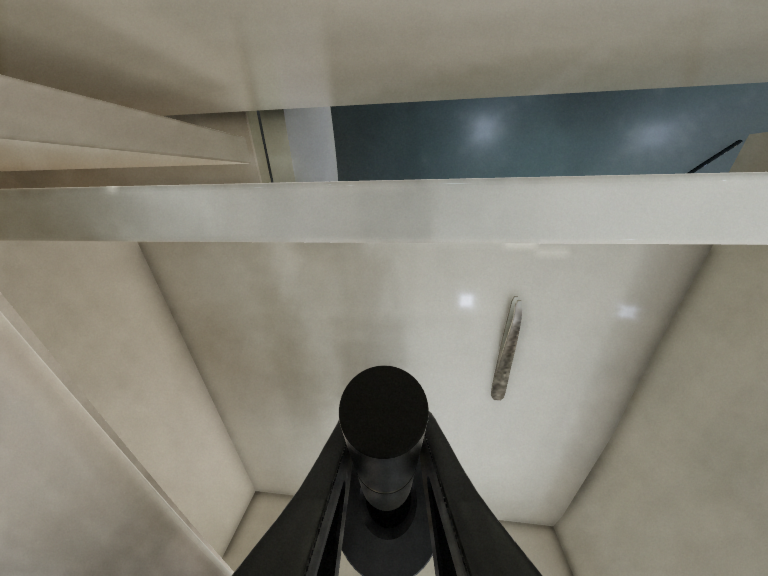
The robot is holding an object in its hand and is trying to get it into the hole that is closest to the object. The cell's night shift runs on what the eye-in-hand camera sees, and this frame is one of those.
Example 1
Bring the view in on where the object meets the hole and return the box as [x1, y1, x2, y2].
[220, 346, 450, 576]
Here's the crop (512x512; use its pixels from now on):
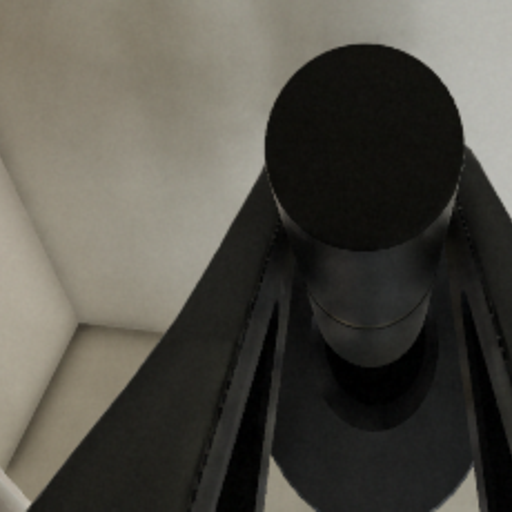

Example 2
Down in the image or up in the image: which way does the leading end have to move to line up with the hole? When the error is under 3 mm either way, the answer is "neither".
Down

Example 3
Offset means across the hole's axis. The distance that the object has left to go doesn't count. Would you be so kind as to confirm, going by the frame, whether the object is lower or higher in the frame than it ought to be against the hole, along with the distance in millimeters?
Higher, 8 mm

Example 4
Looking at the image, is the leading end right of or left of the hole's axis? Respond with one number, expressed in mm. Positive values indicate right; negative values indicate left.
-1

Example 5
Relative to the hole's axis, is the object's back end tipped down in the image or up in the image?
Up

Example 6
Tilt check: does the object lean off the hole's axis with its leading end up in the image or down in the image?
Down
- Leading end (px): (370, 288)
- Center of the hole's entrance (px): (373, 337)
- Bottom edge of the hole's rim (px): (374, 431)
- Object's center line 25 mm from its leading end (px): (368, 252)
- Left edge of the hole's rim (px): (309, 337)
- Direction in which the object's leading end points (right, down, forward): [0.02, 0.77, 0.63]
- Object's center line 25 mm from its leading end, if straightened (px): (368, 282)
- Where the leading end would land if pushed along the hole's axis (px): (370, 289)
